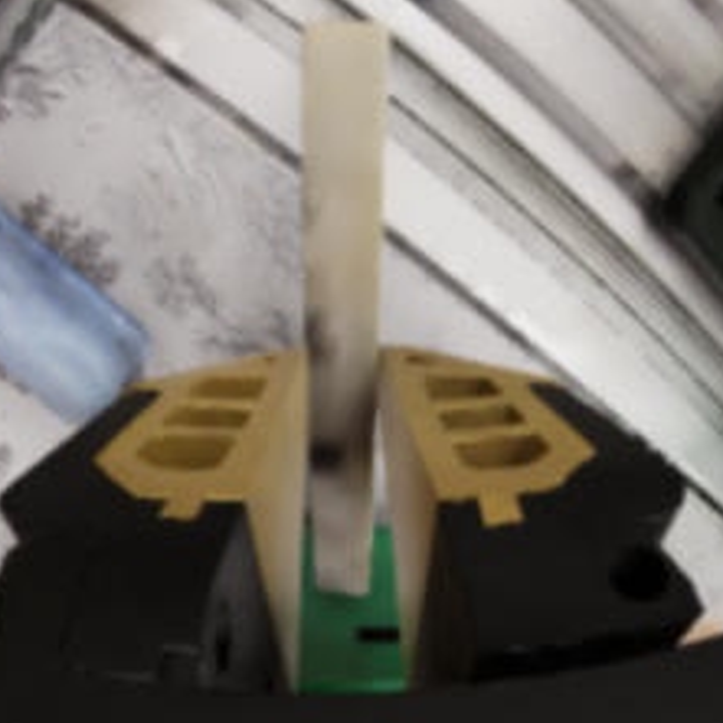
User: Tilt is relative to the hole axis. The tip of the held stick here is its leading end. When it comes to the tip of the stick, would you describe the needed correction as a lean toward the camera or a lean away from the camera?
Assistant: Toward
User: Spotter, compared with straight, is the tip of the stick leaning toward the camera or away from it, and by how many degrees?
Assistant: Away from the camera, 8°
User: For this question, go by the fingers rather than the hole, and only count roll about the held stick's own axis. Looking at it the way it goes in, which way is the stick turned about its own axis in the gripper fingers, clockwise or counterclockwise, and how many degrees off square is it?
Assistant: 10° clockwise
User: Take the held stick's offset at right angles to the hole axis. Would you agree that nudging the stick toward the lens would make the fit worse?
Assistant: No
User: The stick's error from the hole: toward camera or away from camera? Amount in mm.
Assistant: Away from camera, 9.1 mm.
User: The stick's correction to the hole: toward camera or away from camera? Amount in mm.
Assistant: Toward camera, 9.1 mm.
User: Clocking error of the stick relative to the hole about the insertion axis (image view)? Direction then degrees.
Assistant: CW 9 deg
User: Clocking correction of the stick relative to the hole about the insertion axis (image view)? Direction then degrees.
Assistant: CCW 9 deg
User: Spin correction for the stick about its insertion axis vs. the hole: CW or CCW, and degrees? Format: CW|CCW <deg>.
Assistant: CCW 9
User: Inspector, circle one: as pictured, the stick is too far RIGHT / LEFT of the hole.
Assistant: Left
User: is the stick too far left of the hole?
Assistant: yes
